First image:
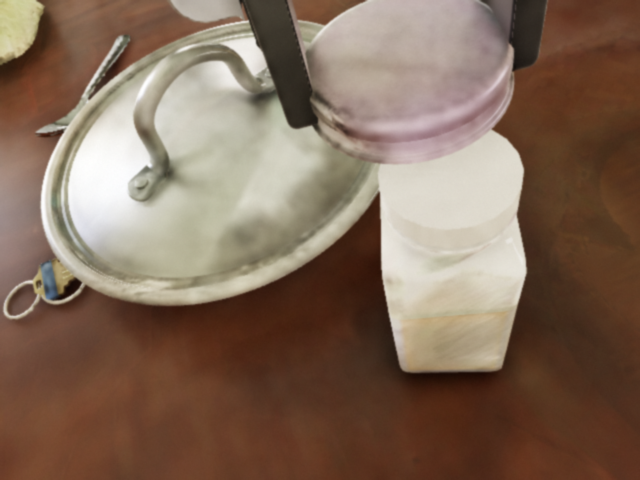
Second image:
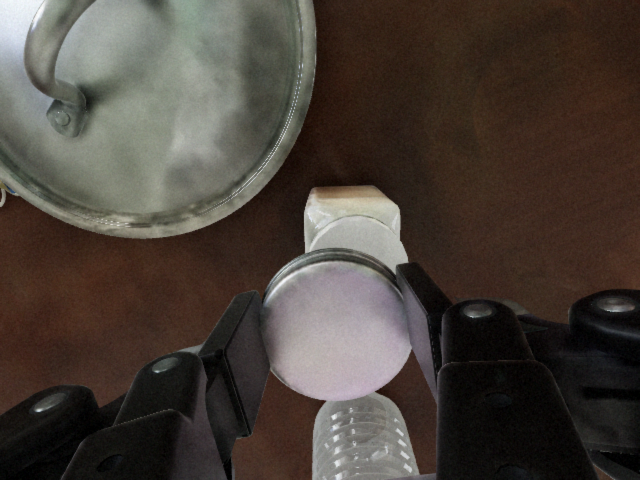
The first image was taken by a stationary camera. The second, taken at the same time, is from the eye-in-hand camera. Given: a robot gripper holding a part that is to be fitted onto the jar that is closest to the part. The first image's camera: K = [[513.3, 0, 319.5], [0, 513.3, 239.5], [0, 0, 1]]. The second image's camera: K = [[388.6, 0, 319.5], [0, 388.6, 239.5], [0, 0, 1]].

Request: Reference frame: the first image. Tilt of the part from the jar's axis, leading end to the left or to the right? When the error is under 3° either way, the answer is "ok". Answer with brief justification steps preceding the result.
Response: Leading end at (406, 89)
10 mm back along its center line: (402, 52)
If it were straight, that would be at (403, 51)
The difference has a component of 0.9 px to the left
At about 4.95 px/mm, that's 0.9 / 4.95 = 0.2 mm
Its rear end leans asin(0.2 / 10) = 1° that way, so its leading end points to the right
=> ok
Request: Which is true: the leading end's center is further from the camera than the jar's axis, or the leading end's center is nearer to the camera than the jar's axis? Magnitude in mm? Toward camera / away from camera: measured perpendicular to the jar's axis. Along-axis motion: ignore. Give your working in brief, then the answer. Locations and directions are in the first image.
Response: The first image: leading end at (406, 89), jar at (448, 171)
The second image: leading end at (334, 318), jar at (357, 270)
Let g be the gap along the axis, d the offset away from the first image's camera, and s the offset to the right in the first image
s ≈ -9.6 mm
In the first image it looks 18.0 mm out along the axis: 0.65 g + 0.76 d + 0.04 s = 18.0
In the second image it looks 11.9 mm out along the axis: 0.33 g - 0.9 d + 0.27 s = 11.9
Solving: g = 33.0 mm, d = -4.0 mm
=> nearer, 4.0 mm
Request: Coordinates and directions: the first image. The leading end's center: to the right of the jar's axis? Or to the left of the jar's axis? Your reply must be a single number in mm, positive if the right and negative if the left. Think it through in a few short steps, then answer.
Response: Leading end at (406, 89), jar at (448, 171)
Gap along the axis ≈ 32.8 mm
Pushed straight on, it lands at (413, 184)
Its miss has a component of 35.9 px to the left
Scale that way ≈ 3.75 px/mm
Offset = 35.9 / 3.75 = 9.6 mm
=> -9.6
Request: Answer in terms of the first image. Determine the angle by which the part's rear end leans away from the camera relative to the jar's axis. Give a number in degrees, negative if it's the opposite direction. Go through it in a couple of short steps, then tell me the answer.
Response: If it were straight, the part would be seen about 50° from end-on
It's seen about 49° from end-on
Its rear end leans 50 - 49 = 1° nearer to the camera, so its leading end points further from the camera
=> -1
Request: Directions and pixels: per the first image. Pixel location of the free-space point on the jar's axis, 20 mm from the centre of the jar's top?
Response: (449, 116)
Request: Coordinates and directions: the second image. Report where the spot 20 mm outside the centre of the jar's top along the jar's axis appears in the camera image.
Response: (363, 290)
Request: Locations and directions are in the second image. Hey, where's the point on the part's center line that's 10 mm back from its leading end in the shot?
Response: (335, 334)
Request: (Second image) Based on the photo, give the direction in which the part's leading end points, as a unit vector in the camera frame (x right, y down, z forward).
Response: [0.02, -0.26, 0.96]
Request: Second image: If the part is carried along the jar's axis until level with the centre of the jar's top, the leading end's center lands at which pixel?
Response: (332, 280)
